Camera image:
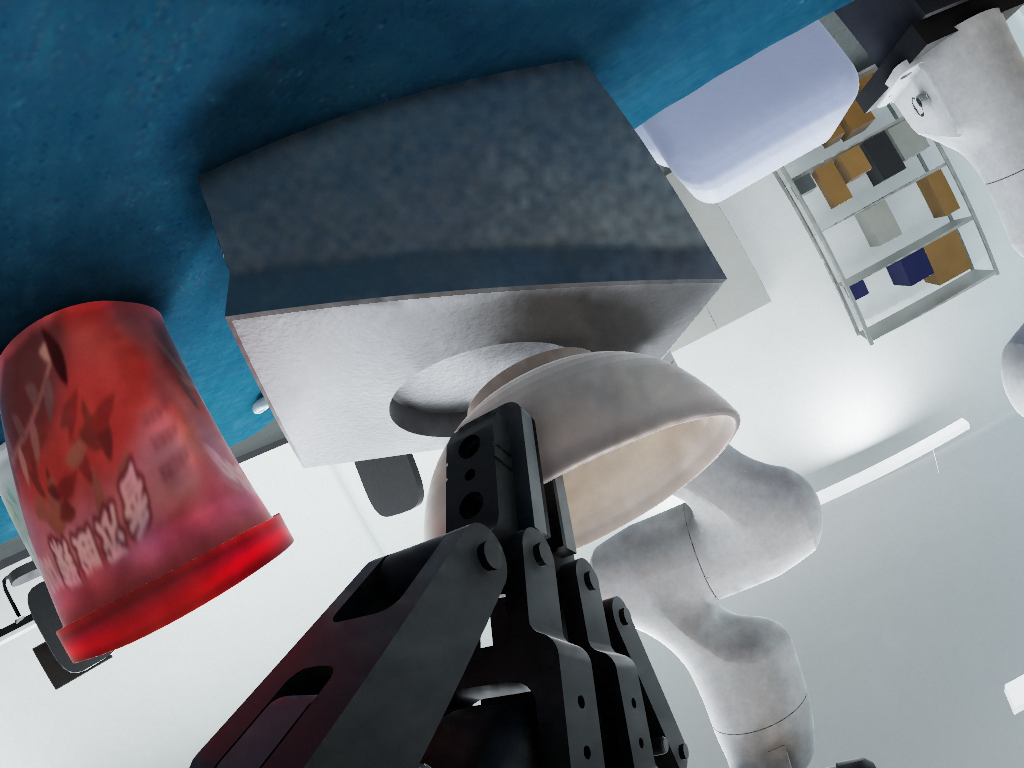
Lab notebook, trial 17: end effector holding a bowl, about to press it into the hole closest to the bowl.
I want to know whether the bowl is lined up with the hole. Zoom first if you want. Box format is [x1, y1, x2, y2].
[130, 150, 670, 690]
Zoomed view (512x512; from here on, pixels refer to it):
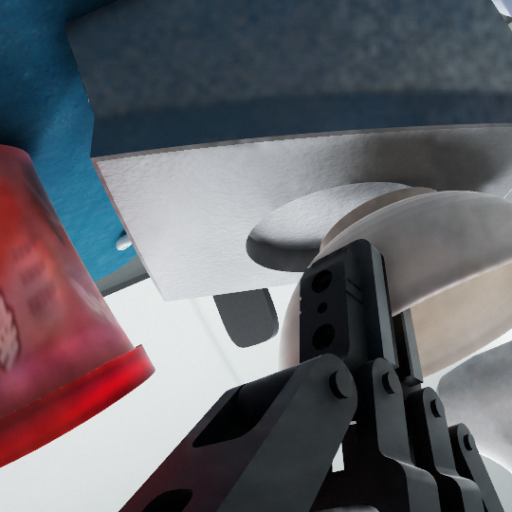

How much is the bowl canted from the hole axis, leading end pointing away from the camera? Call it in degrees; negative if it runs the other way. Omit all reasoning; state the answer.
5

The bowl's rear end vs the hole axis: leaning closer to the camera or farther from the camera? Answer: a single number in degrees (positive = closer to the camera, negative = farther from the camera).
5

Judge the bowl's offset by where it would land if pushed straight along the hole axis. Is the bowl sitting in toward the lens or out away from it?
in

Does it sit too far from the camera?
No.

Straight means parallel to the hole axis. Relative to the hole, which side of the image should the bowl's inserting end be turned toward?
Right

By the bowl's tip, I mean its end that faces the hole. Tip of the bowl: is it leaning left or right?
Left.

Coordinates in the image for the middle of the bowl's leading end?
(383,231)

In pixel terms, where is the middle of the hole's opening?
(338,233)

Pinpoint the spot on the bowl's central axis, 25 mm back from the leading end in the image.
(408,282)

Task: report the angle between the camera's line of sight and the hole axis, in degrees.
65

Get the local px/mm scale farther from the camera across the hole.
1.0

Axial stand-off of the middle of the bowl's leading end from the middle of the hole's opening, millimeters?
7 mm

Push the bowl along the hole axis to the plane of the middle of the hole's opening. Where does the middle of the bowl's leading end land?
(378,217)
